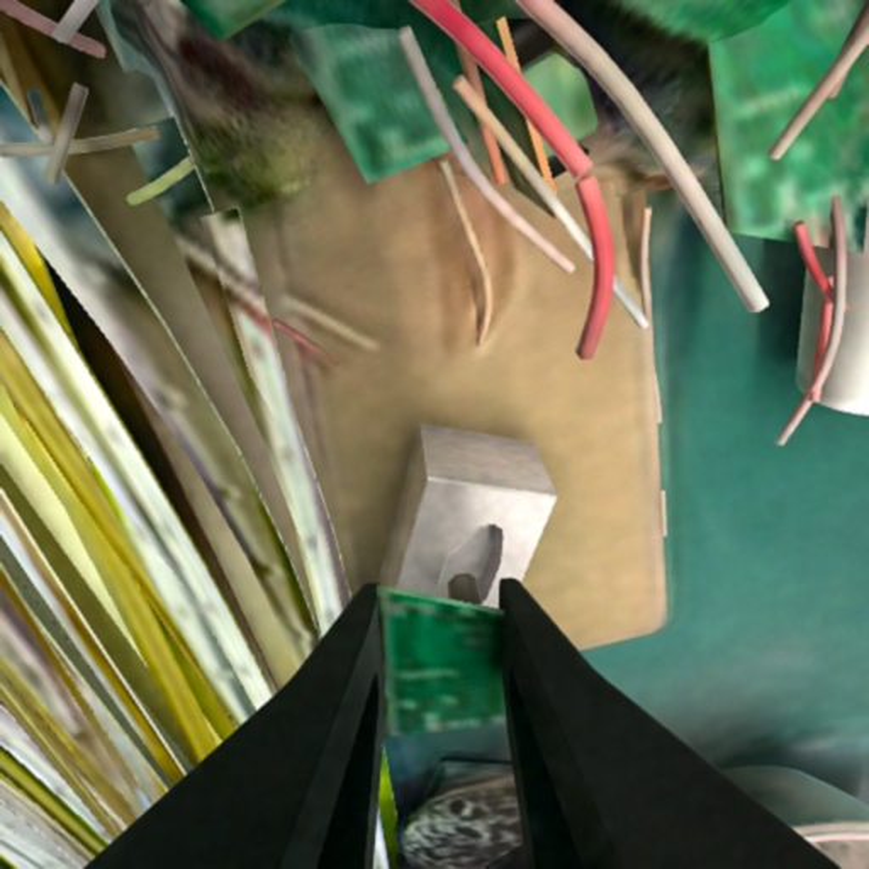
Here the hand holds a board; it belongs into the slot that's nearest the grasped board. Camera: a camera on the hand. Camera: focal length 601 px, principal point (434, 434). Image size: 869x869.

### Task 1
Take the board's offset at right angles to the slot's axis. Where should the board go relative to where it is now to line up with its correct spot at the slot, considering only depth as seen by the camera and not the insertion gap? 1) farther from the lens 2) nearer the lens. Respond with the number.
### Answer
1
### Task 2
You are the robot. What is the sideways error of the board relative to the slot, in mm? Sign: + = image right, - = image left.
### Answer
-7 mm
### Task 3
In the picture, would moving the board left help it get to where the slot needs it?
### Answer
No
